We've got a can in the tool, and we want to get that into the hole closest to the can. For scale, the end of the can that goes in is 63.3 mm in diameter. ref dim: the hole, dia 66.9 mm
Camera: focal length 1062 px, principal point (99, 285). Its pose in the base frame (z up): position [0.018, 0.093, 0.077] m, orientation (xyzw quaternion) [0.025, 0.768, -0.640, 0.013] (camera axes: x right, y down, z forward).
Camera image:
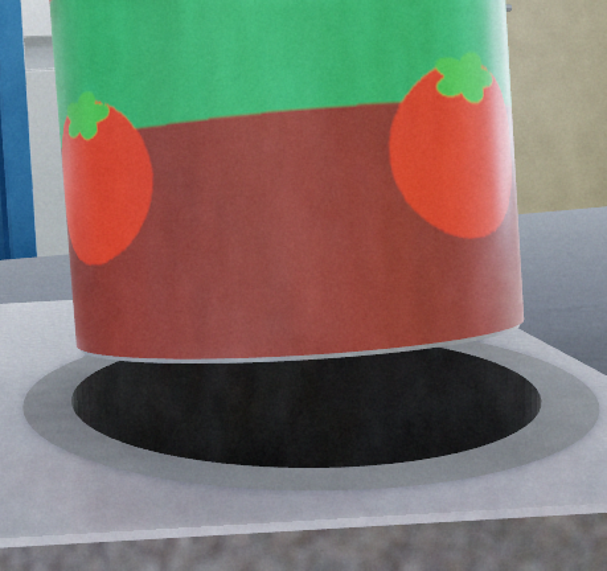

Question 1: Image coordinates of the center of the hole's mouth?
(296, 388)
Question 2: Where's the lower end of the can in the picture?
(291, 332)
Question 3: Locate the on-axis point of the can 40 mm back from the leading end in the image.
(272, 58)
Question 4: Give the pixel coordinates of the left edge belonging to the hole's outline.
(75, 388)
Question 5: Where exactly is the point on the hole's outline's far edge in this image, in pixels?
(295, 335)
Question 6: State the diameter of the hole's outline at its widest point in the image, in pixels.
469 px
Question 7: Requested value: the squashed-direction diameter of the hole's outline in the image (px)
132 px
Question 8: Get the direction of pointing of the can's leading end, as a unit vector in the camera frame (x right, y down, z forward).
[0.08, 1.00, 0.05]
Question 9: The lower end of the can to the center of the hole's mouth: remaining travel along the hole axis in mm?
8.4 mm
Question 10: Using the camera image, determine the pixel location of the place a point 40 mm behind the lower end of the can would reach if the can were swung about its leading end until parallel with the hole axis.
(286, 54)
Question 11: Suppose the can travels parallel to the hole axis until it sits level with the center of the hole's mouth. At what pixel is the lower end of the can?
(293, 388)
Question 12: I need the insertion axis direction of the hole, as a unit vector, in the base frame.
[0.00, 0.00, -1.00]
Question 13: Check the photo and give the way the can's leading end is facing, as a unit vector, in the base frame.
[-0.02, 0.13, -0.99]
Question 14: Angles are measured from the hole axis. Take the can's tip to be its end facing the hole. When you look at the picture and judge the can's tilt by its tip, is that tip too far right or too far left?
The tip is too far right.
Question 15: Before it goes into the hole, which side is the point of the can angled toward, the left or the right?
It's angled toward the right.
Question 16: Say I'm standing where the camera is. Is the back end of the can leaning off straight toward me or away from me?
Away
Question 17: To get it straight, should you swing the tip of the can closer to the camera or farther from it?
farther
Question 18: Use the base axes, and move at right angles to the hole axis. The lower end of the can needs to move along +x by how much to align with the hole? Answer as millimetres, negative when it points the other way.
-0.6
